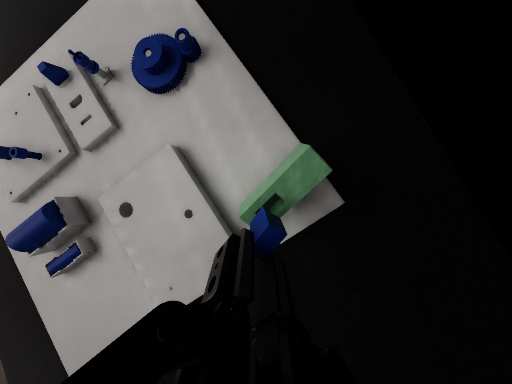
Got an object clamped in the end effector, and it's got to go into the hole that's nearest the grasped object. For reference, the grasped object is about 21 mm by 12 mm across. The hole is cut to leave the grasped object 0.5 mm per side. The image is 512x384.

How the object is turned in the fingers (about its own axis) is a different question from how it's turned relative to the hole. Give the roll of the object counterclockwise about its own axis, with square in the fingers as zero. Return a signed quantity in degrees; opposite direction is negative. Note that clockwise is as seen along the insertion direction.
1
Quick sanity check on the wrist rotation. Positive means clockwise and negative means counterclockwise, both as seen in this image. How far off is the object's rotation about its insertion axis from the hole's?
-9°
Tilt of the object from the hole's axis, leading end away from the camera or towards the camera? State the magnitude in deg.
towards, 2 degrees
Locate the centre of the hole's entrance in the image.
[271, 208]
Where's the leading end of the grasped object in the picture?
[260, 217]
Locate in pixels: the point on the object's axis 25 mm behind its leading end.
[266, 242]
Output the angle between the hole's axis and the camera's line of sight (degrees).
28 degrees
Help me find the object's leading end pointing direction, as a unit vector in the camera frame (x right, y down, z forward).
[-0.09, -0.38, 0.92]
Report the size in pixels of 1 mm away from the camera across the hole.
1.2
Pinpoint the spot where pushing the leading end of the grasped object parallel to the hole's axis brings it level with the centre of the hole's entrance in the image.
[260, 210]
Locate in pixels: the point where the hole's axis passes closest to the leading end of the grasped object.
[272, 215]
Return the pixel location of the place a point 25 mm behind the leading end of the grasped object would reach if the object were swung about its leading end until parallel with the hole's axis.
[263, 241]
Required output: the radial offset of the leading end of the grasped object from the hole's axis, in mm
8.3 mm
